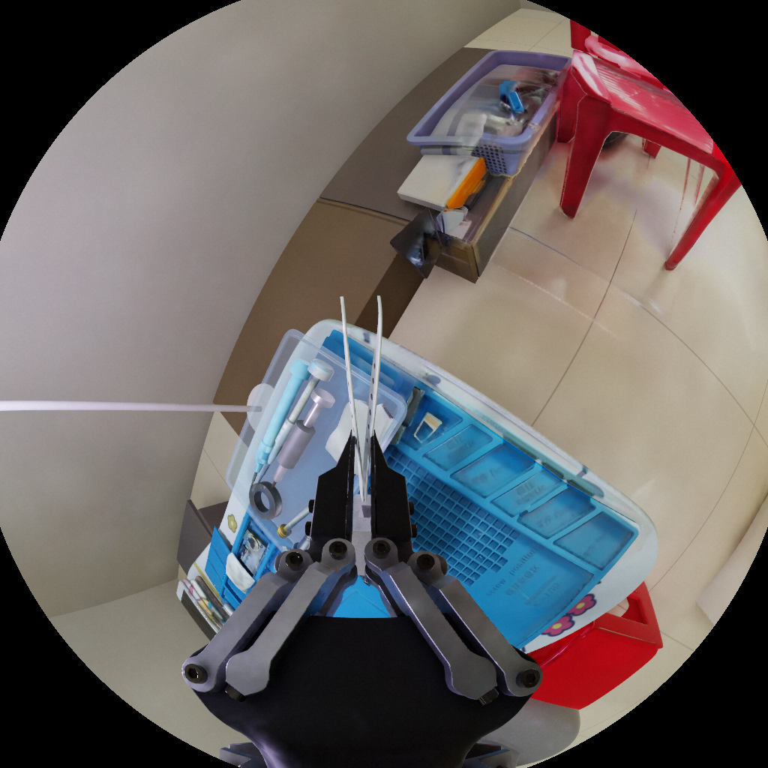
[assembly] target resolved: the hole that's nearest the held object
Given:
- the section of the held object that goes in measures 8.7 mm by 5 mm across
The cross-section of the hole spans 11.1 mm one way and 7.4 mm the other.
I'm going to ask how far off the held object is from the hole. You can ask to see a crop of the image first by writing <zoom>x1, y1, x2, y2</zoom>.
<zoom>330, 440, 430, 540</zoom>
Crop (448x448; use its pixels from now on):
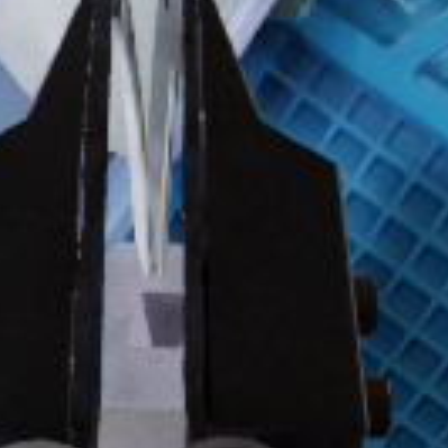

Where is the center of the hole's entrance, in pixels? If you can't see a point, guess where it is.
(160, 319)

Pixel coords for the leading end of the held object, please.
(150, 254)

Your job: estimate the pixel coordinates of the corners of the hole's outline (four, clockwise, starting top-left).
(142, 291), (194, 293), (179, 349), (124, 345)

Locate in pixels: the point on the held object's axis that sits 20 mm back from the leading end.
(149, 147)

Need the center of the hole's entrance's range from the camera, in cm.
17.6 cm

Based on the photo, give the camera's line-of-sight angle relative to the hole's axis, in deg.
48

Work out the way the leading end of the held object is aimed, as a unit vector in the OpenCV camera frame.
[-0.04, 0.90, 0.44]

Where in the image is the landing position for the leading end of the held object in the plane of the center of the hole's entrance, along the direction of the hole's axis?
(162, 318)

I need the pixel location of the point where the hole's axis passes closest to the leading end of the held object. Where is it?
(148, 255)

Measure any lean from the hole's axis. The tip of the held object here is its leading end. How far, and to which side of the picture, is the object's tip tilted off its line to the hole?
6° to the left

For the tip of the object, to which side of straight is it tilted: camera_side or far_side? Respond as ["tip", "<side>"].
["tip", "far_side"]

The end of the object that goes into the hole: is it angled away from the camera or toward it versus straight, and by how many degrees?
Away from the camera, 10°

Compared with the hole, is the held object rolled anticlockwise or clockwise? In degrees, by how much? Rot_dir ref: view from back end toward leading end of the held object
23° anticlockwise

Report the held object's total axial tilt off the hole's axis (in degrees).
12
